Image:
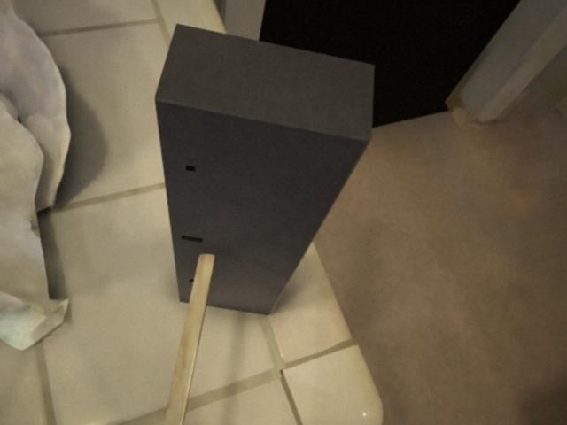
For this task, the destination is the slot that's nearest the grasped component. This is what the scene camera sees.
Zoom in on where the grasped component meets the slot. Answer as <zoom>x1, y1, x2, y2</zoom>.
<zoom>140, 200, 280, 340</zoom>
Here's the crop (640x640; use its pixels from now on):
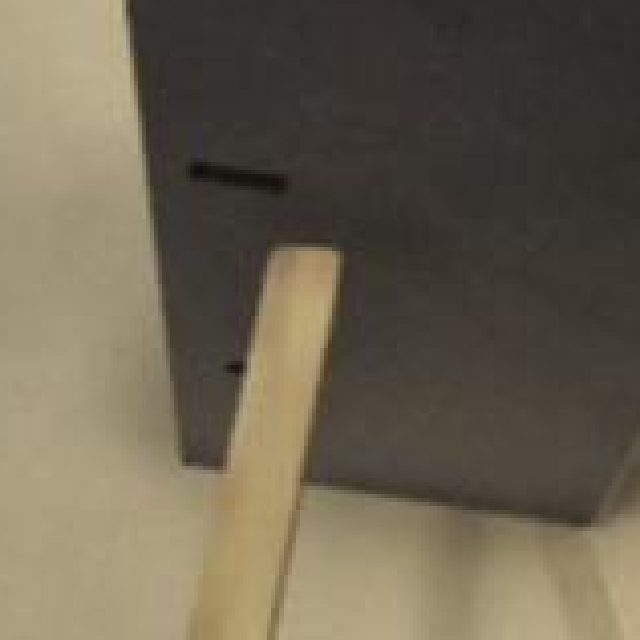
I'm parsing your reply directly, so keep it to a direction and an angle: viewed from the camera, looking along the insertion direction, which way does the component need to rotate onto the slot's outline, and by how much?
clockwise 13°
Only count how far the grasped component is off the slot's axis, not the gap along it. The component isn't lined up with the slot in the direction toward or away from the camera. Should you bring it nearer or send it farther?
Nearer
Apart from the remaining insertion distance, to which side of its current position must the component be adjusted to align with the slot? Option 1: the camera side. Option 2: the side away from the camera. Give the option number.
1
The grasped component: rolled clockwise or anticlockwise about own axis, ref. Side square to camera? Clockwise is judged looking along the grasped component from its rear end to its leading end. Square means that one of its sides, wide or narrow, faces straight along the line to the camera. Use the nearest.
Anticlockwise
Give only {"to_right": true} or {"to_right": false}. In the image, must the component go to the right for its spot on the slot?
{"to_right": false}
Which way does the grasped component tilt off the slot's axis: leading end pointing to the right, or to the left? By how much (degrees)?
0°
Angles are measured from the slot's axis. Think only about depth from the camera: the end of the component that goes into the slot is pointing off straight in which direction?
Away from the camera
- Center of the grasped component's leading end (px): (309, 251)
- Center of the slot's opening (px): (238, 178)
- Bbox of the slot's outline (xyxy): [188, 162, 288, 193]
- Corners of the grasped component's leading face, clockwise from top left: (271, 244), (344, 249), (347, 258), (274, 252)
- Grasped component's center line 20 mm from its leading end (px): (252, 531)
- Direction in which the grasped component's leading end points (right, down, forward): [0.10, -0.86, 0.51]
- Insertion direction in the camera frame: [0.11, -0.89, 0.44]
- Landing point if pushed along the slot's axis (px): (319, 200)
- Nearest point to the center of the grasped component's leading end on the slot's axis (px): (227, 229)
